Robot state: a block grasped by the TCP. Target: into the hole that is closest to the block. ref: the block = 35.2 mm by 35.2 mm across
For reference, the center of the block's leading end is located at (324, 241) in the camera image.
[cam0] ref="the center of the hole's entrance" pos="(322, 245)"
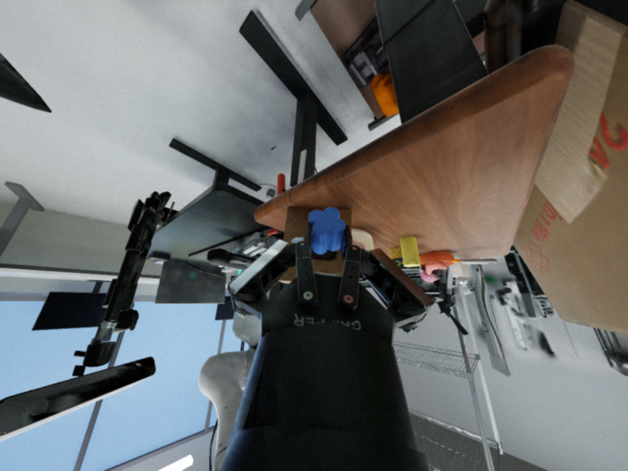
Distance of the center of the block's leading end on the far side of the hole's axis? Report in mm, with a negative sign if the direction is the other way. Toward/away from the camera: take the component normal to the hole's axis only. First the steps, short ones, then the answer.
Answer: Leading end at (324, 241), hole at (322, 245)
Gap along the axis ≈ 19.0 mm
Pushed straight in, it lands at (324, 245)
Its miss has a component of 0.1 px nearer to the camera
Scale that way ≈ 0.72 px/mm
Offset = 0.1 / 0.72 = 0.1 mm
So: -0.1

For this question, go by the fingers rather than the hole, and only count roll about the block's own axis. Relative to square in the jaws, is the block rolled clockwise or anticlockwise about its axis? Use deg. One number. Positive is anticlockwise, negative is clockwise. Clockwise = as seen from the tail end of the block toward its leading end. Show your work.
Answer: Across its leading end, its midline runs from (310, 244) to (338, 238)
Square in the fingers, that would run from (310, 240) to (338, 242)
So it's rolled about 20° anticlockwise
So: 20

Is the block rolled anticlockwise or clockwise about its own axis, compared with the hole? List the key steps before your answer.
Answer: Across its leading end, its midline runs from (310, 244) to (338, 238)
Matched to the hole, that would run from (310, 240) to (338, 242)
So it's rolled about 20° anticlockwise
So: Anticlockwise

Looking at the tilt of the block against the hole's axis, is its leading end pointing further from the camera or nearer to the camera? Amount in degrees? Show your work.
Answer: If it were straight, the block would be seen about 18° from end-on
It's seen about 35° from end-on
Its tail end leans 35 - 18 = 17° further from the camera, so its leading end points nearer to the camera
So: Nearer, 17°

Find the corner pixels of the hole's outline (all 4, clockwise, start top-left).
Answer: (309, 230), (338, 232), (337, 261), (306, 258)

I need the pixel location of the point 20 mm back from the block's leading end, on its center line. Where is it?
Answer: (325, 231)

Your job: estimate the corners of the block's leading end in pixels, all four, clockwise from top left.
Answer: (307, 233), (333, 227), (342, 249), (314, 256)

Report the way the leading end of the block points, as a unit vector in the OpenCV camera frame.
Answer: [-0.01, 0.59, 0.81]

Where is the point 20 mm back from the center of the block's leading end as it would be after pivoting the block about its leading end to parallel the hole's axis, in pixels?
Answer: (325, 235)
